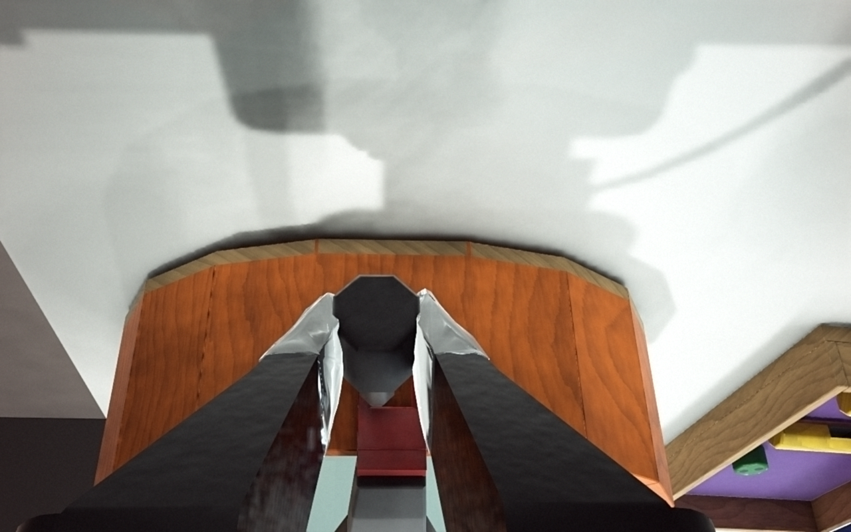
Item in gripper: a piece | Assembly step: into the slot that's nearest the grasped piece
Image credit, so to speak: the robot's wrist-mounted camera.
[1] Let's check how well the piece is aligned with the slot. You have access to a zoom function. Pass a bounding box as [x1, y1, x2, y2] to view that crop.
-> [200, 242, 490, 532]
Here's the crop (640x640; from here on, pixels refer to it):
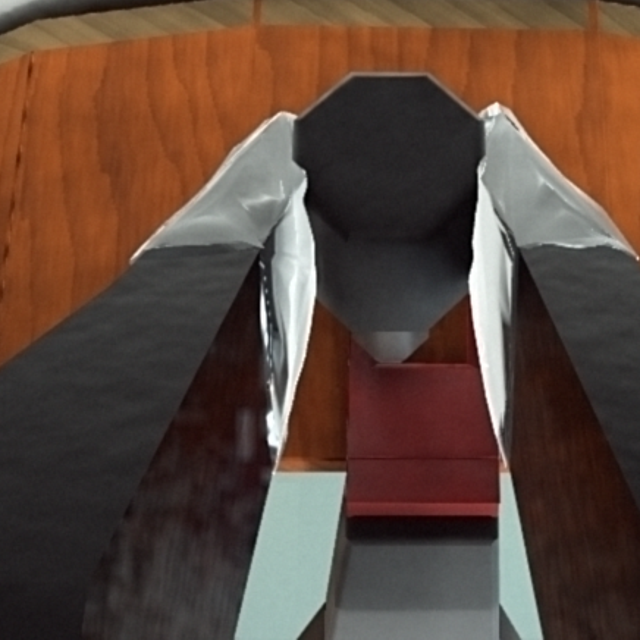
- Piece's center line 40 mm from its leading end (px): (389, 163)
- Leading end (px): (390, 341)
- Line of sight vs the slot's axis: 26.0°
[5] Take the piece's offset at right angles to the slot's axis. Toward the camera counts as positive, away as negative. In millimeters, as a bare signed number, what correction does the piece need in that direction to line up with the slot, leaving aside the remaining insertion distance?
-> -11
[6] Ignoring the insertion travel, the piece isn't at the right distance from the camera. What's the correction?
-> Move it farther from the camera.
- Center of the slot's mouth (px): (424, 259)
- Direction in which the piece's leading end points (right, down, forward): [-0.04, 0.52, 0.85]
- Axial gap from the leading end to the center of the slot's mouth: 2 mm
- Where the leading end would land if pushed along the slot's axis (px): (390, 348)
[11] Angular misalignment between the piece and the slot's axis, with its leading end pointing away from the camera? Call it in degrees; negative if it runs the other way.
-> 0.8
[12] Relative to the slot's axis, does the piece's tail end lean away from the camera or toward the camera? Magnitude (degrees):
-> Toward, 0.8°
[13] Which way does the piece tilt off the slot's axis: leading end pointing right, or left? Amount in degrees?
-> Right, 0.5°
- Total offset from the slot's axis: 11 mm
